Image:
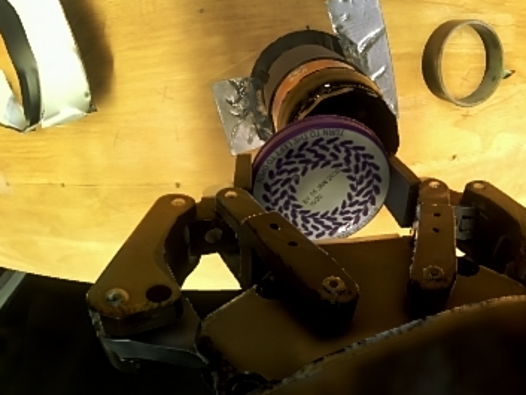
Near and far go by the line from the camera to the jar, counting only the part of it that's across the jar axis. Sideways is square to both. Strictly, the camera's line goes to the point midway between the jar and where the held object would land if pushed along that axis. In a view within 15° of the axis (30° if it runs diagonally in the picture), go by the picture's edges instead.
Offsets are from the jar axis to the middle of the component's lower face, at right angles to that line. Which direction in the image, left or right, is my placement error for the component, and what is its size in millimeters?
Left, 20 mm

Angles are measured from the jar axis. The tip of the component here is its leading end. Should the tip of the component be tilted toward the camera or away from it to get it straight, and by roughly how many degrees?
Away from the camera, 4°

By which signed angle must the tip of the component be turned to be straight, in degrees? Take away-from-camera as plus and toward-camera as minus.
+4°

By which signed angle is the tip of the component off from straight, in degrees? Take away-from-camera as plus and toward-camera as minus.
-4°
